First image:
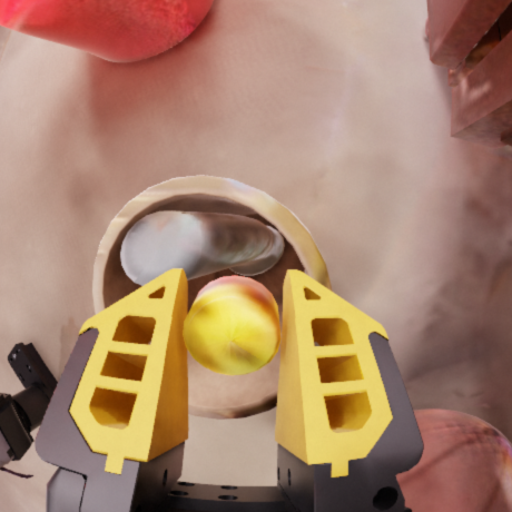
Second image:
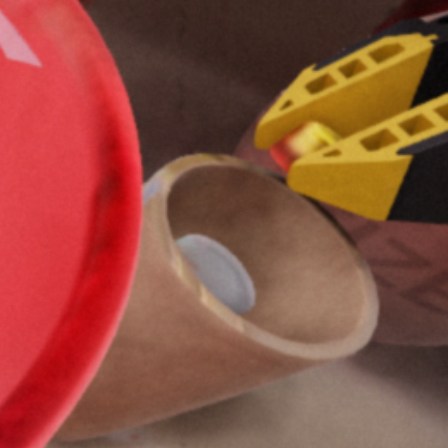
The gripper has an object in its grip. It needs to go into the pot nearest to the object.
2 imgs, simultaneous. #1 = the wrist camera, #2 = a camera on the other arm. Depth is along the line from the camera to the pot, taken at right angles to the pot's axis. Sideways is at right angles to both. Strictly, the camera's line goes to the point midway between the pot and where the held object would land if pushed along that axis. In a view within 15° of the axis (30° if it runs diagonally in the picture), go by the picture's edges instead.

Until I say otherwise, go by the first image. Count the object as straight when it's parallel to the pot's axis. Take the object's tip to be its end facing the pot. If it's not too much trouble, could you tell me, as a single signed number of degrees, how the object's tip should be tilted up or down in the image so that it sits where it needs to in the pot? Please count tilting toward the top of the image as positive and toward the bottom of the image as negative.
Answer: -8.4°
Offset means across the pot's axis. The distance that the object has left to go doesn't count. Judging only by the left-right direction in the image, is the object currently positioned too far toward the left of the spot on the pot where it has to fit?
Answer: No
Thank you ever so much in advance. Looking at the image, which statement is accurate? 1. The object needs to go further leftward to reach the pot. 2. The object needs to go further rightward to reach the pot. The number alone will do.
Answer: 1
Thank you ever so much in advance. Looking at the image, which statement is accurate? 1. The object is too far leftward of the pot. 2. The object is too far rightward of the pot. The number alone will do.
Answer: 2
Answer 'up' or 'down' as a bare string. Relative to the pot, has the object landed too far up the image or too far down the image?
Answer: up
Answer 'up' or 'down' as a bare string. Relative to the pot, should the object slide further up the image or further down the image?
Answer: down
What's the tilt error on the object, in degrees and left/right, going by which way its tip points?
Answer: 9.6° left
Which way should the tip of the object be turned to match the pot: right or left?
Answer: Right
